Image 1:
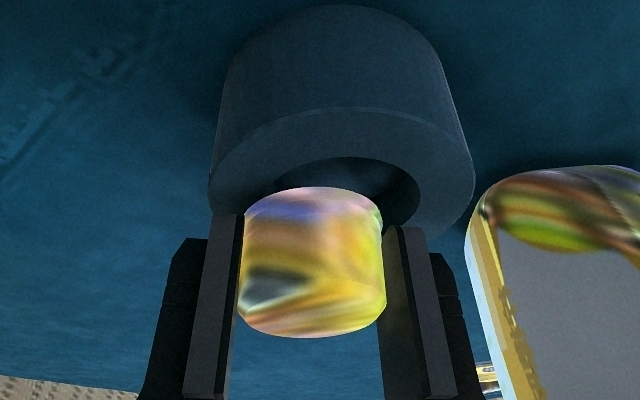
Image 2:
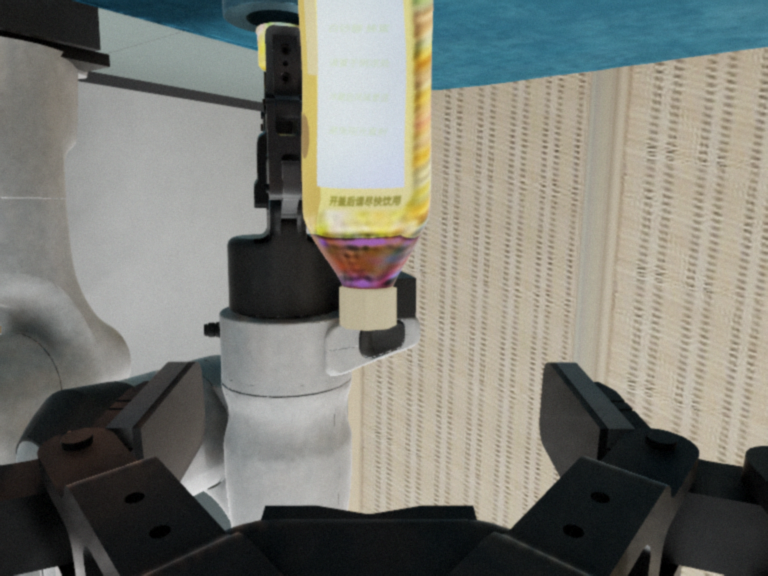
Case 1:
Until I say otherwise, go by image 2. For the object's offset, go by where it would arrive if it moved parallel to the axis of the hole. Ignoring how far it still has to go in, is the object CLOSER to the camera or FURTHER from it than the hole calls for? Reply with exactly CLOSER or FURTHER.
FURTHER
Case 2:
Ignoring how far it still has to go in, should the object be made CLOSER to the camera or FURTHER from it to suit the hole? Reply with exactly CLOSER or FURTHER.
CLOSER
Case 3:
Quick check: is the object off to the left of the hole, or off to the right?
It's off to the right.
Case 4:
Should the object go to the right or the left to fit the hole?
It should go to the left.
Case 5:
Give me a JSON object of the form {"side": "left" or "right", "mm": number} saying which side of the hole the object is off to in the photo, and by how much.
{"side": "right", "mm": 3.0}
